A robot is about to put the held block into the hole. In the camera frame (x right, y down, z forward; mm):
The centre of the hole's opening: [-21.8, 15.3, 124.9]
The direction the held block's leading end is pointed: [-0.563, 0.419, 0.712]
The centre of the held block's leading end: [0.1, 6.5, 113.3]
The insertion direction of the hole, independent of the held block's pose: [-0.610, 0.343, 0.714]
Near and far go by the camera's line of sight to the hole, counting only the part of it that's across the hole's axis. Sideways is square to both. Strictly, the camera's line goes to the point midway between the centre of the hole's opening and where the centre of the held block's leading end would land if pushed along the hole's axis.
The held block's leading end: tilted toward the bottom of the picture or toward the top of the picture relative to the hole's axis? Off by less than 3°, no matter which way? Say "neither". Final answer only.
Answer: down
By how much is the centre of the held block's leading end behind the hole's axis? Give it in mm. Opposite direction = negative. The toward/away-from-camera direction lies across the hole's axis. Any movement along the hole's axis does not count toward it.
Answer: 8.8
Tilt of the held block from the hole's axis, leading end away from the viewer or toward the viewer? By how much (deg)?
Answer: away, 0.4°
